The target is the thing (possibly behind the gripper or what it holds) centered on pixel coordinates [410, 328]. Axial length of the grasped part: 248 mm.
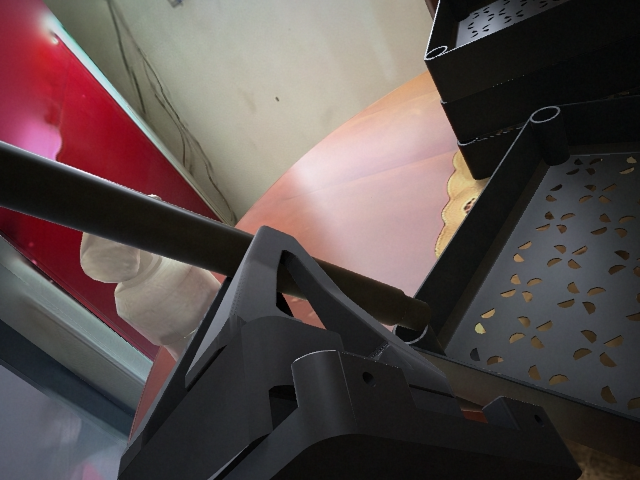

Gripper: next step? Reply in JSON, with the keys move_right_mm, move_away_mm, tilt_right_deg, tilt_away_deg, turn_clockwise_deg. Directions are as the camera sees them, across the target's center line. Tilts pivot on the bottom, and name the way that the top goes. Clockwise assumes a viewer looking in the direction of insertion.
{"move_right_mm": -7.0, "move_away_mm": 0.0, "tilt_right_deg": 28, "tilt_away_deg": 8, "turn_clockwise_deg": 0}
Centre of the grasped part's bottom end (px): [420, 316]
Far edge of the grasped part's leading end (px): [413, 306]
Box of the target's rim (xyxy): [395, 316, 424, 341]
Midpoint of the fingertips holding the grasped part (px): [263, 249]
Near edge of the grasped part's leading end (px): [427, 326]
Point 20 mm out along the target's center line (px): [392, 301]
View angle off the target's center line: 44°
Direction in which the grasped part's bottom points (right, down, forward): [0.80, 0.32, 0.51]
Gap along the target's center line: 4 mm
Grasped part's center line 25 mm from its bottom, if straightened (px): [398, 279]
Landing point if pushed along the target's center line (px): [423, 321]
